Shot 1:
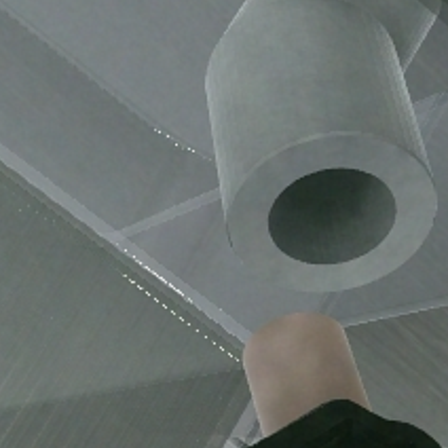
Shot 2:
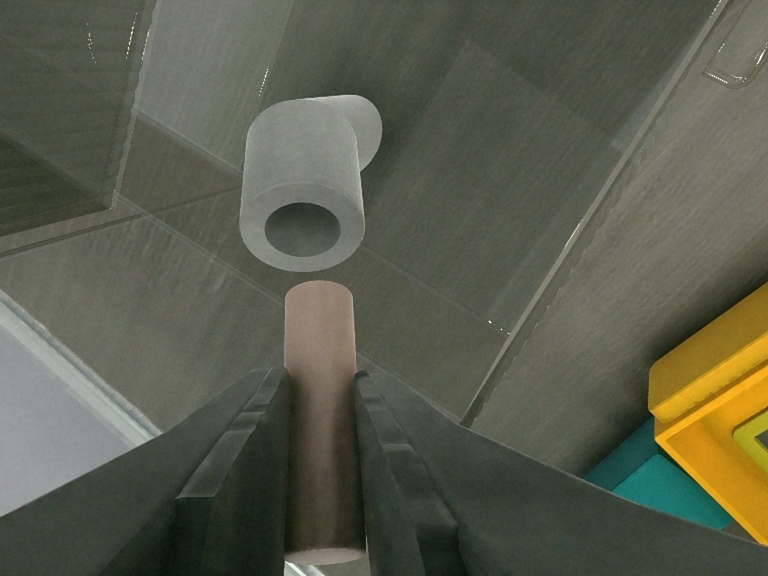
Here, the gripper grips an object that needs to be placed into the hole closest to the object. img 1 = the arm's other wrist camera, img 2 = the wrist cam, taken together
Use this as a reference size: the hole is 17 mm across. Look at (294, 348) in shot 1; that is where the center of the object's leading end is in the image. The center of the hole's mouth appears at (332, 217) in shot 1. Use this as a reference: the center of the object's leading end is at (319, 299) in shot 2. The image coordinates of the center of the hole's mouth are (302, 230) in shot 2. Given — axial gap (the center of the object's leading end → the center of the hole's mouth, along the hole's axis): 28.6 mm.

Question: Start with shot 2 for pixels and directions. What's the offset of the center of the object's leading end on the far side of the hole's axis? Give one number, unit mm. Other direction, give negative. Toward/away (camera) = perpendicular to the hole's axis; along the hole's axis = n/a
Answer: -10.4
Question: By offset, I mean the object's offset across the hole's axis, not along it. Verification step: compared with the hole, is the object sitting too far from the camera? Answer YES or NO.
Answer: NO
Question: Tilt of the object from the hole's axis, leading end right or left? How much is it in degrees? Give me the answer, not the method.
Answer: 0 deg
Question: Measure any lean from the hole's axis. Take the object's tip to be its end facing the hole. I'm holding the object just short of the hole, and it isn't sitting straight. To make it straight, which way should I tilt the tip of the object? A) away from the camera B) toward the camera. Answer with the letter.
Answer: A
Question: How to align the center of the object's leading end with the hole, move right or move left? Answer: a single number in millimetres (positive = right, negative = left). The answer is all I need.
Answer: -3.0
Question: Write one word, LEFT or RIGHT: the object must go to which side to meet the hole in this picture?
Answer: LEFT
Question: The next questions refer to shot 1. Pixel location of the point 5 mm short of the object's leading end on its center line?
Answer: (304, 381)
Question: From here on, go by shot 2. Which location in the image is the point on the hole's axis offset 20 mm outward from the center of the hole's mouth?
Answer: (303, 299)
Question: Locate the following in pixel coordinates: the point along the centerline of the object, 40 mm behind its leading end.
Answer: (323, 527)
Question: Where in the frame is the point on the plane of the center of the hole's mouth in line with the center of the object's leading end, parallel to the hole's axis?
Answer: (316, 195)
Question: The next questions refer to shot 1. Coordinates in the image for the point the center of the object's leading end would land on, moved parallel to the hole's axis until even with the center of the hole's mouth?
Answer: (265, 186)
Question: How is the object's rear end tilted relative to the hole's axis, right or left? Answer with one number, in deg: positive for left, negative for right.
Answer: -6
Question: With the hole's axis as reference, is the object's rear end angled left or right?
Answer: right
